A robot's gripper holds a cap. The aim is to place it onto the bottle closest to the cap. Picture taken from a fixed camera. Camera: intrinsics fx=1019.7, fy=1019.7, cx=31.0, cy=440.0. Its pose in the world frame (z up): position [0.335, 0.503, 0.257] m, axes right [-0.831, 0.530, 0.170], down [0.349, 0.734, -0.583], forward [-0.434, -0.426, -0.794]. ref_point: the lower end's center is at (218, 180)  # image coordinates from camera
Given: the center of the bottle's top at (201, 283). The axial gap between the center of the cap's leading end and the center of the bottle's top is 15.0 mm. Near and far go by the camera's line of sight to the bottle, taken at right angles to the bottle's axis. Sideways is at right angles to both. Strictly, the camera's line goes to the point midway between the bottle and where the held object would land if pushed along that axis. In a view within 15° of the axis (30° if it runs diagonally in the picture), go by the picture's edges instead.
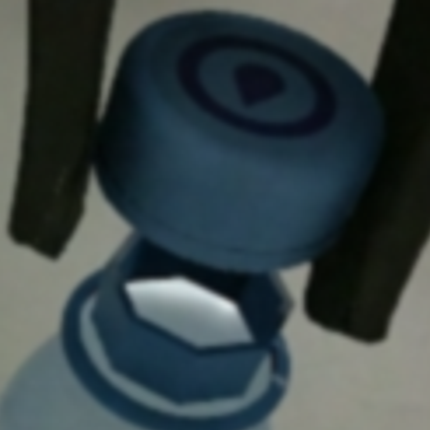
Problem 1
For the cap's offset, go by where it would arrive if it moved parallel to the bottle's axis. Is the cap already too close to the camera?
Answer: No
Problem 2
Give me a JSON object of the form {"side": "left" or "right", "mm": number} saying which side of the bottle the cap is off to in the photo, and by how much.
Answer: {"side": "left", "mm": 3.0}
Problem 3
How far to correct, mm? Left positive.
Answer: -3.0 mm
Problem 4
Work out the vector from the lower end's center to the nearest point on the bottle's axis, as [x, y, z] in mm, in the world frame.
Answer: [-0.8, 3.1, 0.0]
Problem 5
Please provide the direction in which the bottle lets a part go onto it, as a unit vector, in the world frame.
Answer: [0.00, 0.00, -1.00]
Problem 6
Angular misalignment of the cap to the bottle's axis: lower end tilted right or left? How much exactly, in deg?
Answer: 0 degrees
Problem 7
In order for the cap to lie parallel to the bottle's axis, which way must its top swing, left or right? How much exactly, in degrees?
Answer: 0 degrees
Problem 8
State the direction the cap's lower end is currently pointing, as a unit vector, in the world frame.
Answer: [0.00, 0.00, -1.00]
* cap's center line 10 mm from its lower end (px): (246, 110)
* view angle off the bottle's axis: 49 degrees
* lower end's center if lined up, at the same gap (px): (239, 194)
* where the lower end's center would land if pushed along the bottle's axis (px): (182, 269)
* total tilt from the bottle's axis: 0 degrees
